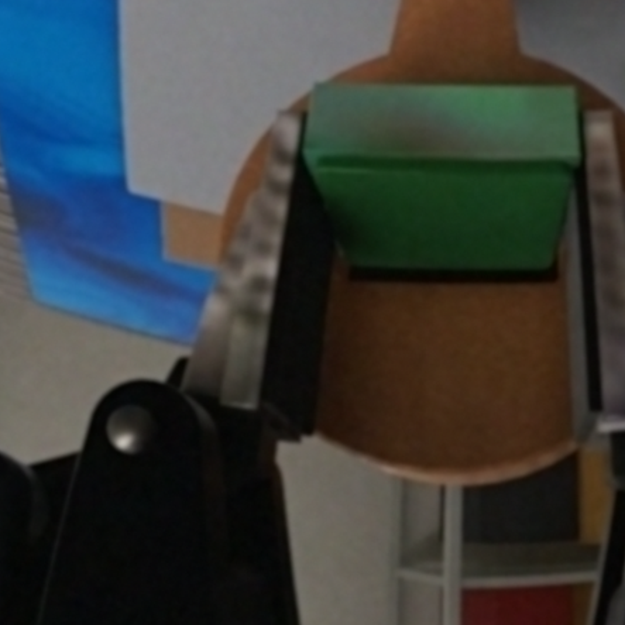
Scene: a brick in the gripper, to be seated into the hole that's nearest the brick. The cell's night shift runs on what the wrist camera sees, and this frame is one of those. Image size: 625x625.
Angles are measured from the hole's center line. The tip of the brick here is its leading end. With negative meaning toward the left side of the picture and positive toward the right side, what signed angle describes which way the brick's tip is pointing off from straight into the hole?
-3°
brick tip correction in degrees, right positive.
3
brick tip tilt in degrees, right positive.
-3
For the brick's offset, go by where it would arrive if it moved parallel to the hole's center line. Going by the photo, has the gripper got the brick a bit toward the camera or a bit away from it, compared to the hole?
A bit toward the camera, 2 mm.
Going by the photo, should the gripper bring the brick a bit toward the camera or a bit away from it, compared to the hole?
A bit away from the camera, 2 mm.
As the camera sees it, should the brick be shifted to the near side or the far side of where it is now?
the far side
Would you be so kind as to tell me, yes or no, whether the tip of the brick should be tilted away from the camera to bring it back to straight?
Yes
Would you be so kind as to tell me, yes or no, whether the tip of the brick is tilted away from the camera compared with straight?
No
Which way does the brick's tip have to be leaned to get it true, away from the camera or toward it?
Away
